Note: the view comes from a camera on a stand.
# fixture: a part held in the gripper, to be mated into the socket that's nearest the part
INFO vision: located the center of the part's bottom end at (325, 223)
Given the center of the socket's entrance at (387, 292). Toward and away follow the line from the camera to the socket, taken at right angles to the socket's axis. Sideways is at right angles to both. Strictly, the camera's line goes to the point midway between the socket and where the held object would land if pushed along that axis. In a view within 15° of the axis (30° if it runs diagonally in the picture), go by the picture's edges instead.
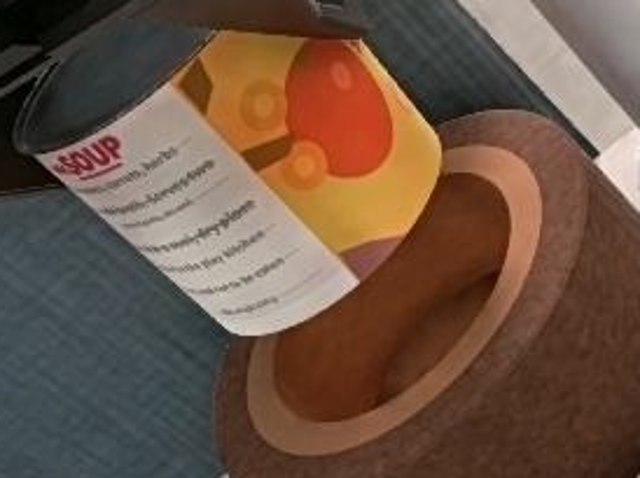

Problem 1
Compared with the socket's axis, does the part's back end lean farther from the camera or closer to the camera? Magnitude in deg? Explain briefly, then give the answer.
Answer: Leading end at (325, 223)
50 mm back along its center line: (161, 49)
If it were straight, that would be at (150, 64)
The difference has a component of 2.9 px farther from the camera
At about 1.76 px/mm, that's 2.9 / 1.76 = 1.6 mm
Its back end leans asin(1.6 / 50) = 2° that way, so its leading end points closer to the camera
Final answer: farther, 2°
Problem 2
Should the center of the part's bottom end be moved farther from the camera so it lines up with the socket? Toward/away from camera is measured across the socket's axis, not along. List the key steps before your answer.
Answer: Leading end at (325, 223), socket at (387, 292)
Gap along the axis ≈ 23.7 mm
Pushed straight in, it lands at (397, 290)
Its miss has a component of 6.3 px closer to the camera
Scale that way ≈ 2.42 px/mm
Offset = 6.3 / 2.42 = 2.6 mm
Final answer: yes
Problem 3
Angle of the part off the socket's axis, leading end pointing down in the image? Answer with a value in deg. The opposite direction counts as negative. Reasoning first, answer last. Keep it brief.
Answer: Leading end at (325, 223)
50 mm back along its center line: (161, 49)
If it were straight, that would be at (150, 64)
The difference has a component of 17.6 px up in the image
At about 5.31 px/mm, that's 17.6 / 5.31 = 3.3 mm
Its back end leans asin(3.3 / 50) = 4° that way, so its leading end points down in the image
Final answer: 4
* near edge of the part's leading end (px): (375, 269)
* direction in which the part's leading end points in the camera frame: [0.57, 0.65, 0.50]
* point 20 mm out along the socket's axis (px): (326, 237)
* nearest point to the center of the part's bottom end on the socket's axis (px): (314, 226)
